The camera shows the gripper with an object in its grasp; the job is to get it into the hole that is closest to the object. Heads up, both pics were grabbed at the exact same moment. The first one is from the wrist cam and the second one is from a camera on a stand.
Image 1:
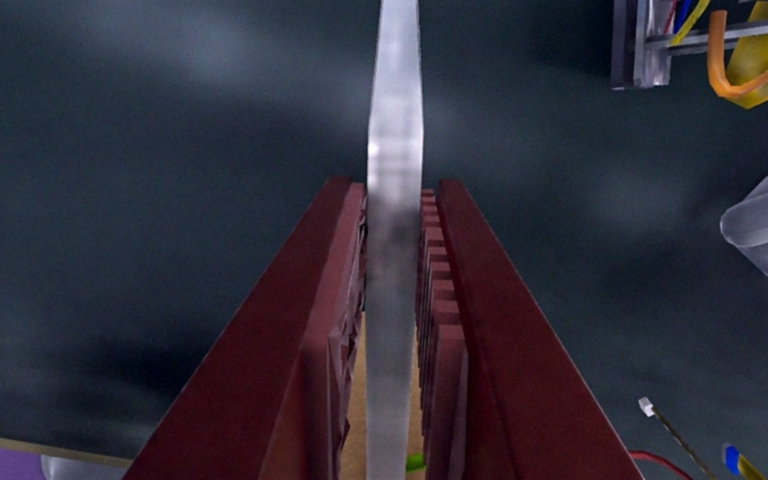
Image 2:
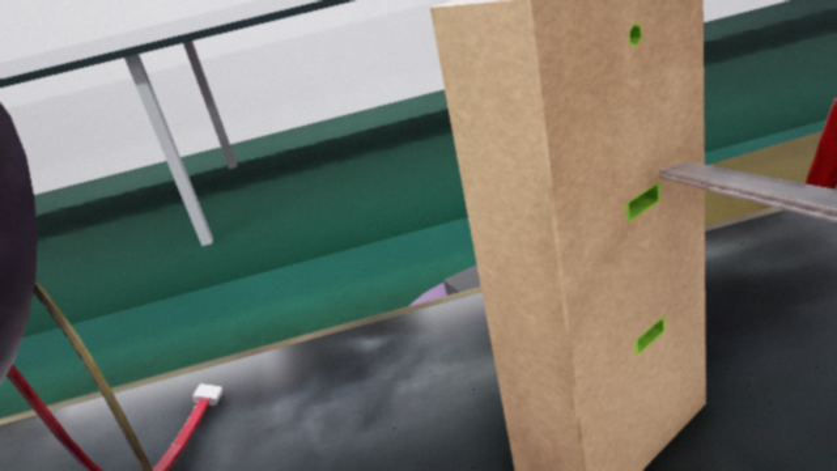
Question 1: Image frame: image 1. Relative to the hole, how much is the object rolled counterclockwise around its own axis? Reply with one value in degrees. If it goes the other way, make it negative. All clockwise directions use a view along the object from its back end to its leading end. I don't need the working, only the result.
-9

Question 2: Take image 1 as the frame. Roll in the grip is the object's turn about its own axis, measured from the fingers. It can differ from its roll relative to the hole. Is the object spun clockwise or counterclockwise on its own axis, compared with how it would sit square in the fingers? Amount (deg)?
1° clockwise

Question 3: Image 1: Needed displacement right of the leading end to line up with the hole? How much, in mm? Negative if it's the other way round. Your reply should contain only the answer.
+4.4

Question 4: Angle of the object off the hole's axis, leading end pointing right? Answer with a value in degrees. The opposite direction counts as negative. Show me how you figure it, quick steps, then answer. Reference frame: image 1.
Leading end at x=385, y=478
50 mm back along its center line: x=393, y=279
If it were straight, that would be at x=341, y=282
The difference has a component of 51.9 px right
At about 5.66 px/mm, that's 51.9 / 5.66 = 9.2 mm
Its back end leans asin(9.2 / 50) = 11° that way, so its leading end points left
=> -11

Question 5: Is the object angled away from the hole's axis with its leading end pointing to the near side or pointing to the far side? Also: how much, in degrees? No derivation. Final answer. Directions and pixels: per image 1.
2° to the far side

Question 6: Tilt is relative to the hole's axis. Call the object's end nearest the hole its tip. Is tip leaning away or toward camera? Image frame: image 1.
away

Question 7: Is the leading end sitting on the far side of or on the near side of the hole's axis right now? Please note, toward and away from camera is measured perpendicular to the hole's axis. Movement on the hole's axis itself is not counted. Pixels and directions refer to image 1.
near side

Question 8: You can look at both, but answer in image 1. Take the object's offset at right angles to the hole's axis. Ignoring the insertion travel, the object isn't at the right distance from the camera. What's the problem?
It's too close to the camera.
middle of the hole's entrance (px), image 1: x=402, y=465
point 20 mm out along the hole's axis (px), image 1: x=389, y=400
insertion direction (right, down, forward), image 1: [0.16, 0.90, 0.40]
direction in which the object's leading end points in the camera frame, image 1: [-0.03, 0.91, 0.41]
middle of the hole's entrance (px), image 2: x=643, y=201
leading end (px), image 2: x=673, y=169
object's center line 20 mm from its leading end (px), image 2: x=767, y=190
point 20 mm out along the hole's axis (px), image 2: x=742, y=221
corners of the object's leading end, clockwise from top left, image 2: x=658, y=168, x=688, y=161, x=687, y=170, x=658, y=178
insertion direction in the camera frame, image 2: [-0.62, -0.22, 0.75]
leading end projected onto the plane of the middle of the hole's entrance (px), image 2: x=653, y=166
